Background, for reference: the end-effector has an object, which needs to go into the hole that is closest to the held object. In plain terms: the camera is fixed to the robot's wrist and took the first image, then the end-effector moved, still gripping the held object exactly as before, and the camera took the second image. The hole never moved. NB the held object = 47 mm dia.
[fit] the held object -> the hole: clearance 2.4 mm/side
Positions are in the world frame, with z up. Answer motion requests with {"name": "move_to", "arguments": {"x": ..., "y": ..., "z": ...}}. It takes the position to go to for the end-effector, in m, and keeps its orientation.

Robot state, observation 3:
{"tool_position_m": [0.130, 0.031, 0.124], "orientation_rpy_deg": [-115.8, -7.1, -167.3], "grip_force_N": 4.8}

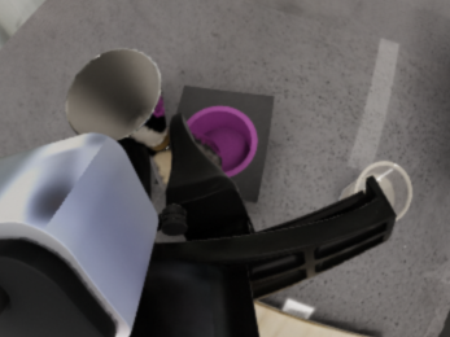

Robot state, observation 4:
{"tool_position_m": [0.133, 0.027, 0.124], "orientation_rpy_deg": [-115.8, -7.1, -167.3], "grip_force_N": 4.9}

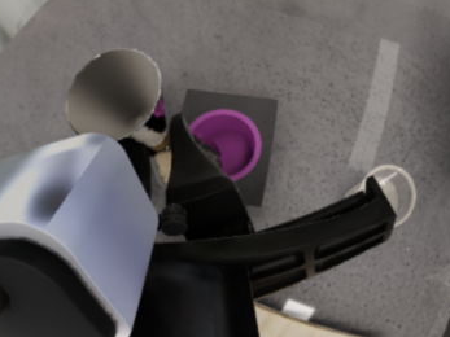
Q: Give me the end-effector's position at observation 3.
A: [0.130, 0.031, 0.124]
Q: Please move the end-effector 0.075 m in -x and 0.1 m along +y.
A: {"name": "move_to", "arguments": {"x": 0.058, "y": 0.127, "z": 0.124}}
